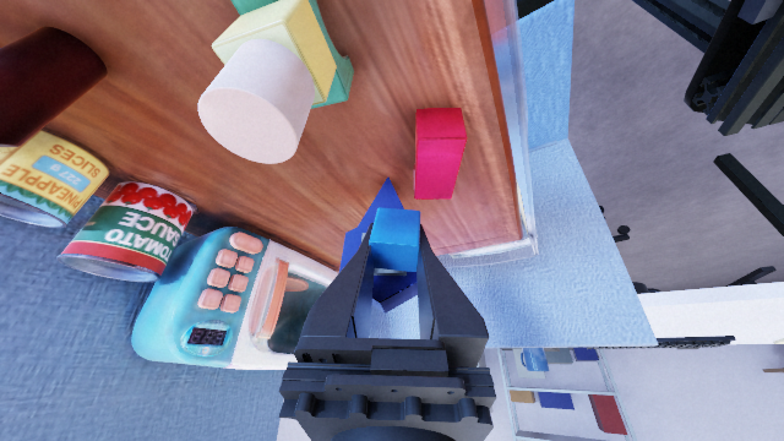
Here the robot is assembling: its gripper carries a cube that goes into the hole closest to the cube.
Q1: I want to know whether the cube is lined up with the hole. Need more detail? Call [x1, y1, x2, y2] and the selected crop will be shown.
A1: [340, 190, 470, 320]
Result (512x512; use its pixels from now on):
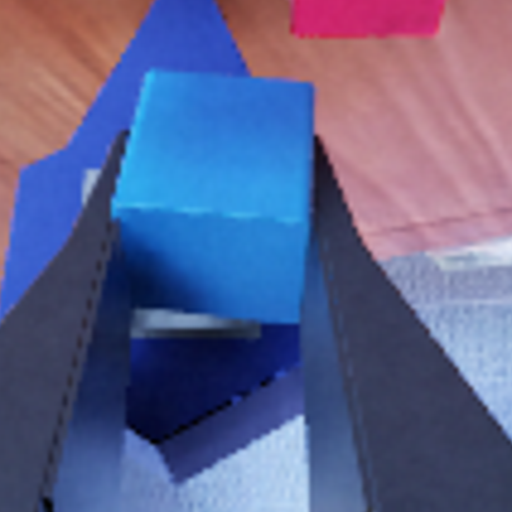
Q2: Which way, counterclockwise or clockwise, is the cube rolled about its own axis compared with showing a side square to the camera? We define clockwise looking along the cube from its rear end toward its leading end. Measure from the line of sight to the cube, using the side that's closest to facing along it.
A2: clockwise
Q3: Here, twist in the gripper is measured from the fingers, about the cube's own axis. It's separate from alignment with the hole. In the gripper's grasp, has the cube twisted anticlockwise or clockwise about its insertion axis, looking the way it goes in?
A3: Clockwise
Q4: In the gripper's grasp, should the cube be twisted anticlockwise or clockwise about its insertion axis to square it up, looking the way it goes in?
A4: Anticlockwise
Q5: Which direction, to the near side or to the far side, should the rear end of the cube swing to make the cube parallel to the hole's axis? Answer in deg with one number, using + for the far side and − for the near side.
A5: -9
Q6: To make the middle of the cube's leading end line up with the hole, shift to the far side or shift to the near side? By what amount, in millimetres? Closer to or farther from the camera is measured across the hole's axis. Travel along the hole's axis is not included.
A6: far side, 6 mm
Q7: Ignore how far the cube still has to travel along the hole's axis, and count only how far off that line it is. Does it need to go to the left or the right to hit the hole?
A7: left
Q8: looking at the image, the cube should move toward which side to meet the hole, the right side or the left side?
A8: the left side
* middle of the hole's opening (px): (168, 249)
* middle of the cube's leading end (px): (222, 247)
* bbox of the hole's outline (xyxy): [78, 178, 251, 327]
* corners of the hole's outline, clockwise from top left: (95, 178), (251, 178), (248, 327), (78, 326)
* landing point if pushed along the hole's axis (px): (225, 267)
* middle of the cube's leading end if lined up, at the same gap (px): (162, 228)
